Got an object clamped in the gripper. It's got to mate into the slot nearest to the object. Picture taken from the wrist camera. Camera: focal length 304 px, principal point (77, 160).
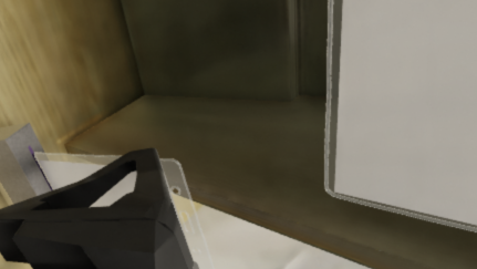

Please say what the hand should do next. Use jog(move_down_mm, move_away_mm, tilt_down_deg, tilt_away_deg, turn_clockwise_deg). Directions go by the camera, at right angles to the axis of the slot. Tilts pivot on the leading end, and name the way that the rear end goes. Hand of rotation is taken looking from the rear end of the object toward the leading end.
jog(0.5, 3.5, -4, 6, 0)

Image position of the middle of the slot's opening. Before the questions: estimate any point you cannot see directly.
(54, 193)

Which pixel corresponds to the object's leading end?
(54, 193)

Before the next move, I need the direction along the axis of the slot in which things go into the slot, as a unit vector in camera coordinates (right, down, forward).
[-0.72, 0.02, 0.70]

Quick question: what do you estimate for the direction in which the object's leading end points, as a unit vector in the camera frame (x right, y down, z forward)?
[-0.63, -0.04, 0.77]

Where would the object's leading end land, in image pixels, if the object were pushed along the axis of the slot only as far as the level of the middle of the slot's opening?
(51, 192)
